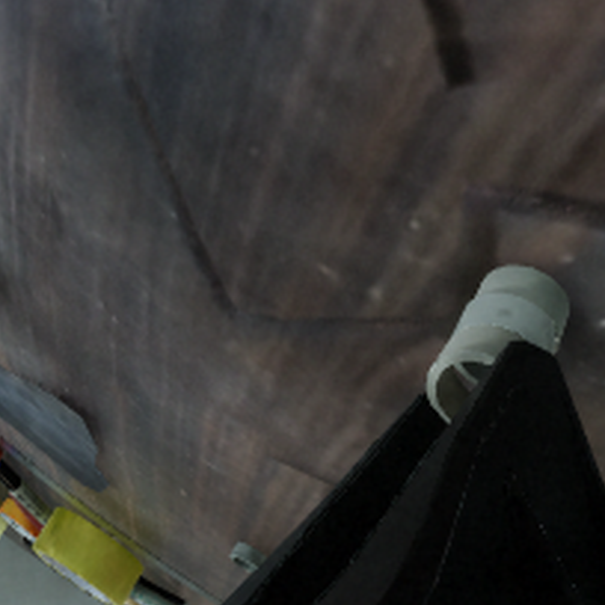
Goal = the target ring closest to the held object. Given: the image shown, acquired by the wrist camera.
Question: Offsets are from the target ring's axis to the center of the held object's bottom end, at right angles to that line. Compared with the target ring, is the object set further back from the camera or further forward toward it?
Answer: Further forward

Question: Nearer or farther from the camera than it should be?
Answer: nearer

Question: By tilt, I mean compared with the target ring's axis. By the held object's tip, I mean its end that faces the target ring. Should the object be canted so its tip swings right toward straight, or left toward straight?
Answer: Left

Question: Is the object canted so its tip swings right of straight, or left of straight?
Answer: Right

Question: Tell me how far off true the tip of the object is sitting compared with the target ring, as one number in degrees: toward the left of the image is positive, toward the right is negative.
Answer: -4°

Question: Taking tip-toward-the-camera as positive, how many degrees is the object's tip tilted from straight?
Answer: -13 degrees

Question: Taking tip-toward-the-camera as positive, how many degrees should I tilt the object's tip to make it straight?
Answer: 13 degrees

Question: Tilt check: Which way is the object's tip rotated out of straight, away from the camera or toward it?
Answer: The tip is rotated 13° away from the camera.
